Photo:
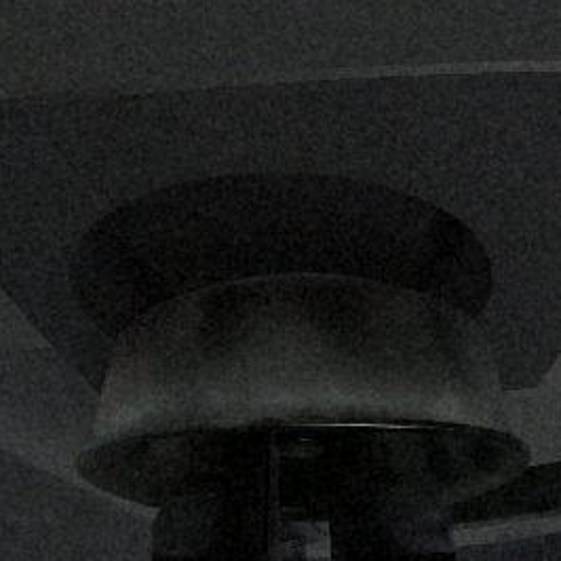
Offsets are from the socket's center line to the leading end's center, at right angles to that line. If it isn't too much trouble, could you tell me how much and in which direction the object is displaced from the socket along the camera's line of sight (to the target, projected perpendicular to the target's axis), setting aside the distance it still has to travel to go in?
12.5 mm away from the camera

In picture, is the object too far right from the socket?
Yes
